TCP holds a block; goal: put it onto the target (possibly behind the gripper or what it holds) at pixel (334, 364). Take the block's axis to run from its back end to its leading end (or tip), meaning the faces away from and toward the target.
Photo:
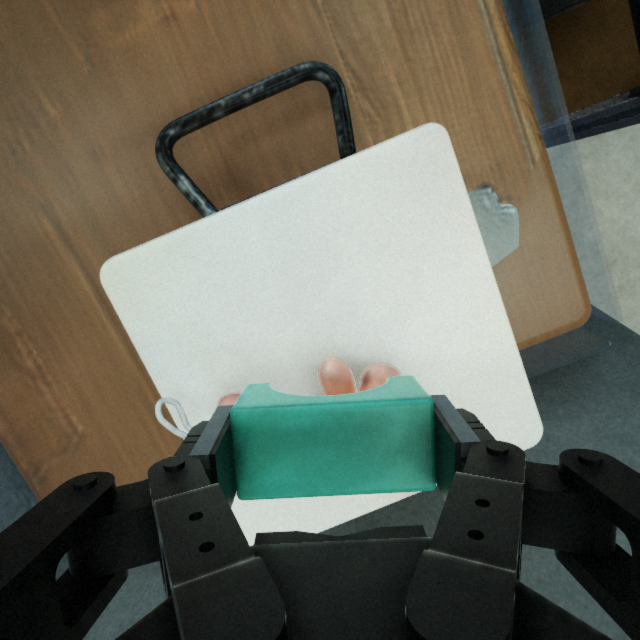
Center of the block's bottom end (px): (331, 417)
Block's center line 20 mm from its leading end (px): (333, 439)
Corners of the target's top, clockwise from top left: (90, 267), (443, 114), (552, 451), (247, 562)
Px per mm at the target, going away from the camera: 2.2
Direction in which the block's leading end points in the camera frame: [0.00, -0.12, 0.99]
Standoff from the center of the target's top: 32.0 mm
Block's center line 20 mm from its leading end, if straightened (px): (333, 445)
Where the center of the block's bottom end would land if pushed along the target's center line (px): (328, 384)

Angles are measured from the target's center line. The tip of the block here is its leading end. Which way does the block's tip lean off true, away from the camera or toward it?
Away

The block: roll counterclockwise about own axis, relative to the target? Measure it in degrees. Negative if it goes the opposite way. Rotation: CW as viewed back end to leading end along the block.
-19

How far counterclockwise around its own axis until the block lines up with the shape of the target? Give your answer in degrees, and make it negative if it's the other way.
+19

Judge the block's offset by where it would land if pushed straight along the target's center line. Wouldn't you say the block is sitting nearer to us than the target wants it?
No

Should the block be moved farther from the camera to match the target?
No
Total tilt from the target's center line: 7°
